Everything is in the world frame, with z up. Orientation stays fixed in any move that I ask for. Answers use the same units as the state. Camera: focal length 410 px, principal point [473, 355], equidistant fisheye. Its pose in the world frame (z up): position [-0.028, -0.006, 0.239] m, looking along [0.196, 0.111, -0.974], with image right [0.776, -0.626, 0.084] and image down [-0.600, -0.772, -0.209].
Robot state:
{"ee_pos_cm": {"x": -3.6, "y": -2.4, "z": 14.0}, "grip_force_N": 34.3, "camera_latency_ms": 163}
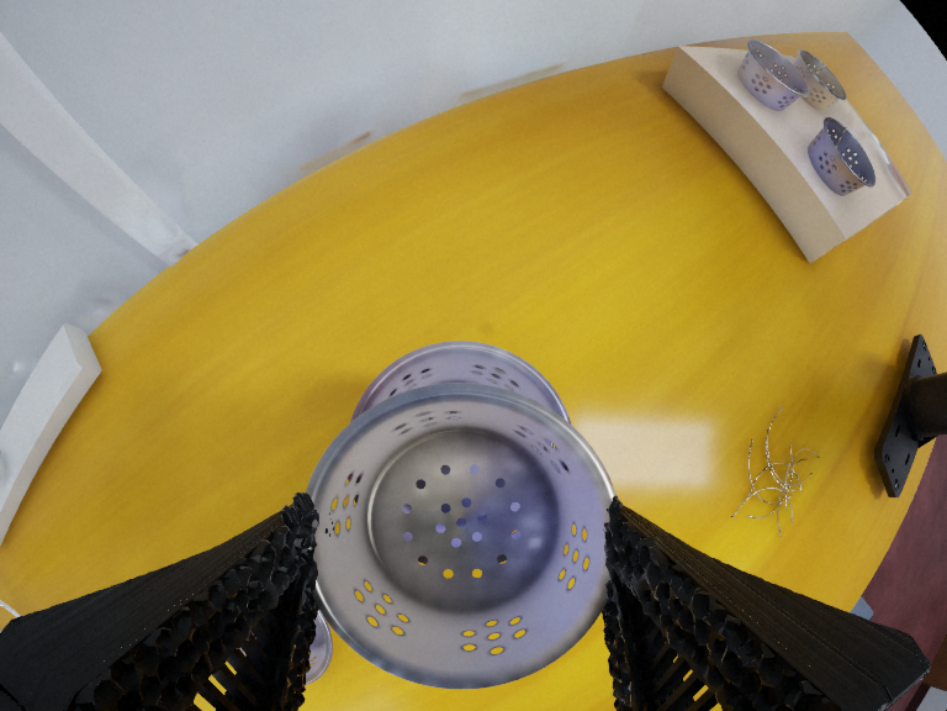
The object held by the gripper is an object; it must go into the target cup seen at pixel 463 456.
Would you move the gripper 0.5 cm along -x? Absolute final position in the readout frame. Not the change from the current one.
{"x": -4.1, "y": -2.4, "z": 14.0}
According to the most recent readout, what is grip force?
34.3 N
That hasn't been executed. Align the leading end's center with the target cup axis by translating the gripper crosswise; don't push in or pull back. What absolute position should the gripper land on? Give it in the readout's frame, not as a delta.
{"x": -2.3, "y": -0.9, "z": 14.0}
